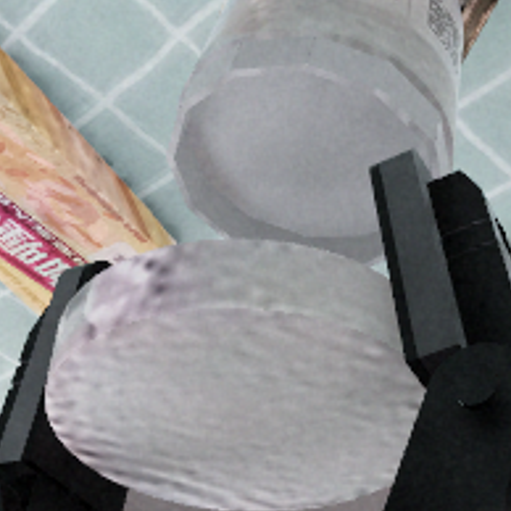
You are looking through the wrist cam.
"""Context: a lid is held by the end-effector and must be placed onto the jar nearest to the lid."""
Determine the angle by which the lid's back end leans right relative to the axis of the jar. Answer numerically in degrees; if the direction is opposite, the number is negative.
+11
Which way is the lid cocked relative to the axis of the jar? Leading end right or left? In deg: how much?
Left, 11°
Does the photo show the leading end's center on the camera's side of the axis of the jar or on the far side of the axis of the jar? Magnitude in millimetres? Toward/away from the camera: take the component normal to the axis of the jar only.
Camera's side, 0.4 mm
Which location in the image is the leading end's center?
(247, 359)
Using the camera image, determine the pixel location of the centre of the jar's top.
(301, 178)
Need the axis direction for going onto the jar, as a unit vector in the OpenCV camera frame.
[0.23, -0.70, 0.68]
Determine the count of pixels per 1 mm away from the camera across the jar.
4.1
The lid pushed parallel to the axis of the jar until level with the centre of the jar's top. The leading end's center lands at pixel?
(300, 175)
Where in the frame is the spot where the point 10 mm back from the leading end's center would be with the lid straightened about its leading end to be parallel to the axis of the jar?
(230, 418)
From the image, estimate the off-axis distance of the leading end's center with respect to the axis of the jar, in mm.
0.6 mm
